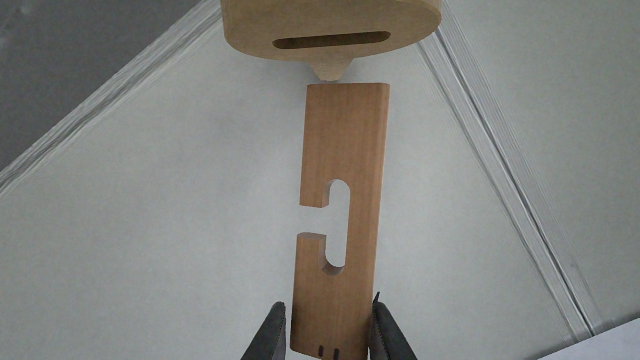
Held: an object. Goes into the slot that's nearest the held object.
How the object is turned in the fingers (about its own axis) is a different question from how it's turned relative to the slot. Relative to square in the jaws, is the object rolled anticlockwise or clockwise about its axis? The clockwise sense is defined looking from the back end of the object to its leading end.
Anticlockwise

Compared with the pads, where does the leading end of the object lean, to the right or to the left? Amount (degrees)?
Right, 2.3°

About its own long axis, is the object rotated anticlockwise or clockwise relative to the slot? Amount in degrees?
Anticlockwise, 16.0°

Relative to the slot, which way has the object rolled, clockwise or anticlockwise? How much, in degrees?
Anticlockwise, 16.0°
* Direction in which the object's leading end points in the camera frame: [0.07, -1.00, -0.06]

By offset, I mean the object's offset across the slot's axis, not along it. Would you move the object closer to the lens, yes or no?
Yes

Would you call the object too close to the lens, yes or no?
No
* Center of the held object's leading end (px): (347, 87)
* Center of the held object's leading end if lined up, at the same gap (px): (332, 81)
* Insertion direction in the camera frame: [-0.06, -0.97, -0.23]

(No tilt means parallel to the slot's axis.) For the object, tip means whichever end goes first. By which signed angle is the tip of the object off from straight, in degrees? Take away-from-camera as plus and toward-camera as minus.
+10.0°

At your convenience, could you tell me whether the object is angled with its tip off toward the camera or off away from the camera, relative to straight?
Away
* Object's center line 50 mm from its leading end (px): (336, 235)
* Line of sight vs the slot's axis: 76.1°
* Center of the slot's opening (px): (330, 40)

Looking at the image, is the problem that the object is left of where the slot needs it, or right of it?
It's right of it.

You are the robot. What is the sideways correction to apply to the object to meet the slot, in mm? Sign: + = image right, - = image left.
-4.2 mm
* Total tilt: 12.0°
